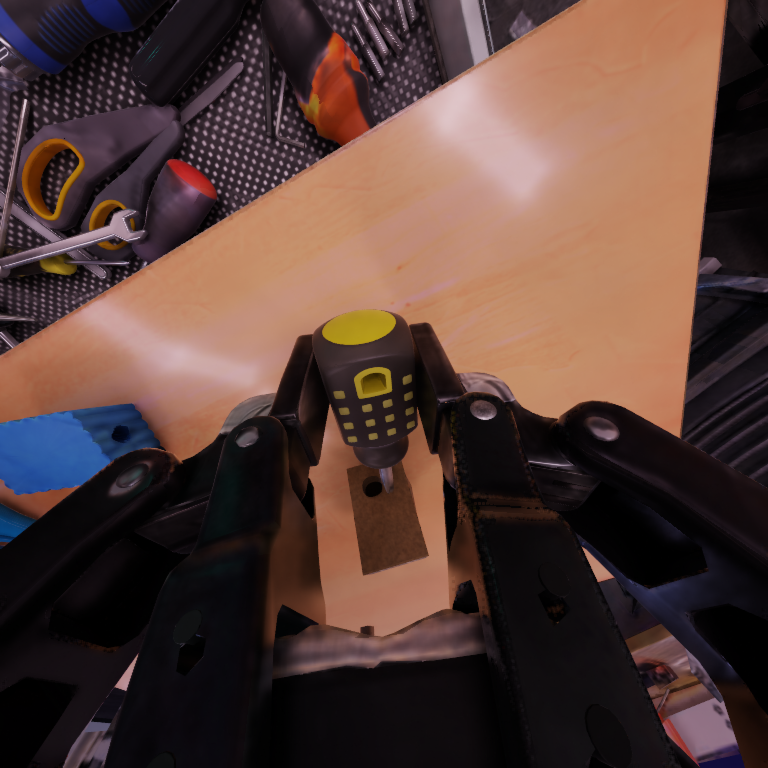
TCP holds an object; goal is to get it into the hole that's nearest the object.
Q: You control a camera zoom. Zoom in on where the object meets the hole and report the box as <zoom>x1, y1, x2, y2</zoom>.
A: <zoom>340, 440, 440, 540</zoom>
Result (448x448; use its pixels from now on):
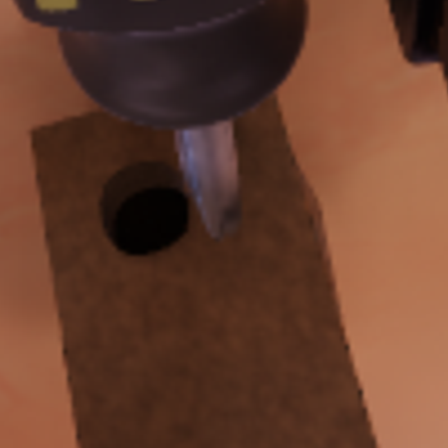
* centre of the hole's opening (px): (145, 207)
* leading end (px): (223, 230)
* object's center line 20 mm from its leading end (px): (206, 137)
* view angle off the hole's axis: 16°
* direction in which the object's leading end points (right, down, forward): [0.10, 0.76, 0.64]
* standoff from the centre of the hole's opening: 10.4 mm
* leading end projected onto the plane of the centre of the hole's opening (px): (228, 250)
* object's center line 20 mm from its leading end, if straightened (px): (210, 183)

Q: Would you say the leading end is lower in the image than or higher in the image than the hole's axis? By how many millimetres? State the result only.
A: 5.4 mm lower

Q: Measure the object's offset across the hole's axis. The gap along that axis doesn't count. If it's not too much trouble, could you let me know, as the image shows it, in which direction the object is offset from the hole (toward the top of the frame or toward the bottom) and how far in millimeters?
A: Toward the bottom of the frame, 5.4 mm

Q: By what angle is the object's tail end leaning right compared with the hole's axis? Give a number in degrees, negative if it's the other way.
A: -1

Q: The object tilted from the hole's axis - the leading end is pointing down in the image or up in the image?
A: down

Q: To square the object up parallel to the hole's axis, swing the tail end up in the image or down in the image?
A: down
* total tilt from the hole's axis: 14°
